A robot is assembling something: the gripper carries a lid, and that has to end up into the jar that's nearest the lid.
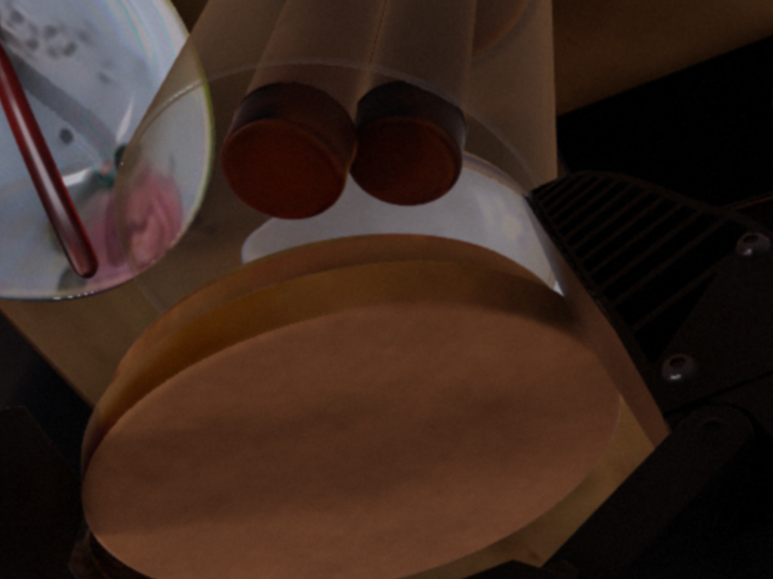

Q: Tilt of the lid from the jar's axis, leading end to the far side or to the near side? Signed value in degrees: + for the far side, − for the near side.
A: -4
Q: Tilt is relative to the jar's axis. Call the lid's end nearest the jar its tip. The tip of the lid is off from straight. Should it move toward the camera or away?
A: away
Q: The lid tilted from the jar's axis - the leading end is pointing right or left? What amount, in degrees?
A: 20° left
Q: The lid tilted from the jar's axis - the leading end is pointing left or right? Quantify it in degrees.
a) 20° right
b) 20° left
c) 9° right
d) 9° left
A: b
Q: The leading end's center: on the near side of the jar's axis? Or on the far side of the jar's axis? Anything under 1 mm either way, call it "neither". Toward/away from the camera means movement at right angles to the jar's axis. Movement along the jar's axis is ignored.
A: Far side
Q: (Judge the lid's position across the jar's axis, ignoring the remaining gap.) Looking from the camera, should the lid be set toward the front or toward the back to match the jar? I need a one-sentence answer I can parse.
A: It should be set toward the front.
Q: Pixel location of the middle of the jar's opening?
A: (330, 251)
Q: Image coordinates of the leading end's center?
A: (342, 384)
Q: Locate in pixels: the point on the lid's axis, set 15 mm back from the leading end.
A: (356, 451)
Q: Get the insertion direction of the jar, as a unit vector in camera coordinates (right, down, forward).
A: [0.15, -0.58, 0.80]
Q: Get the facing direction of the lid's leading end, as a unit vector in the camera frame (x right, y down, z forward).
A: [-0.19, -0.67, 0.71]
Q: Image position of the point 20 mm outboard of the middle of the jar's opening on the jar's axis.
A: (313, 317)
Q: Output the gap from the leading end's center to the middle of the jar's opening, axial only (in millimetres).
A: 27.6
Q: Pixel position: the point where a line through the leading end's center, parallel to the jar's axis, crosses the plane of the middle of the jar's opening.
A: (361, 288)
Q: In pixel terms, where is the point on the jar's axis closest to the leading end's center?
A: (306, 345)
